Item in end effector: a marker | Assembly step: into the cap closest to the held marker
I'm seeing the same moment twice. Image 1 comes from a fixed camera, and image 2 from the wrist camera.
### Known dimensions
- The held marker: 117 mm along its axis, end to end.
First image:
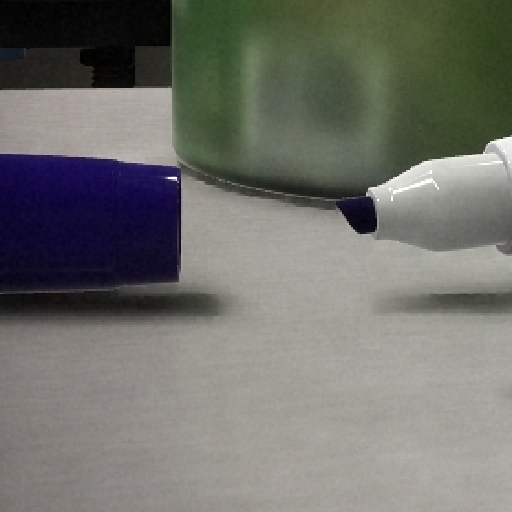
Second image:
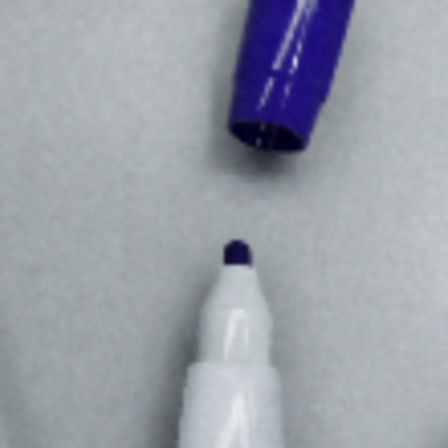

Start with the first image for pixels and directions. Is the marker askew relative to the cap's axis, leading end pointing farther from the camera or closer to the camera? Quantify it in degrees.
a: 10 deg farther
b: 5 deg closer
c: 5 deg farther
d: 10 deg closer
d
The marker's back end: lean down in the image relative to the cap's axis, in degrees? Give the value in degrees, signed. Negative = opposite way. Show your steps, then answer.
Leading end at x=336, y=211
10 mm back along its center line: x=411, y=202
If it were straight, that would be at x=414, y=212
The difference has a component of 10.2 px up in the image
At about 7.81 px/mm, that's 10.2 / 7.81 = 1.3 mm
Its back end leans asin(1.3 / 10) = 7° that way, so its leading end points down in the image
So: -7
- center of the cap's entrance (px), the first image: x=179, y=225
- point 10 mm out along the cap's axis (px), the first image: x=260, y=225
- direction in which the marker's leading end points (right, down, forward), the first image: [-0.93, 0.13, -0.33]
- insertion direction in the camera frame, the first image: [-0.99, -0.01, -0.16]
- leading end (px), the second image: x=237, y=242
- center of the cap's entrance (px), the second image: x=266, y=136
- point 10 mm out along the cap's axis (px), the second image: x=252, y=192
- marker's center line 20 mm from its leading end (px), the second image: x=232, y=357
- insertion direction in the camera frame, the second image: [0.25, -0.97, 0.05]
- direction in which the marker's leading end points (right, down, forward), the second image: [0.04, -0.99, 0.13]
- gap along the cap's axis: 19.5 mm
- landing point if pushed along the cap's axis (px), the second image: x=265, y=132
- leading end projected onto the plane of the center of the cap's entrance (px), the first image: x=179, y=210
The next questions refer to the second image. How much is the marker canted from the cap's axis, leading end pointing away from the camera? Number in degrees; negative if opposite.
5
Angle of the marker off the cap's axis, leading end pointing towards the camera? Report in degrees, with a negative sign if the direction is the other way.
-5
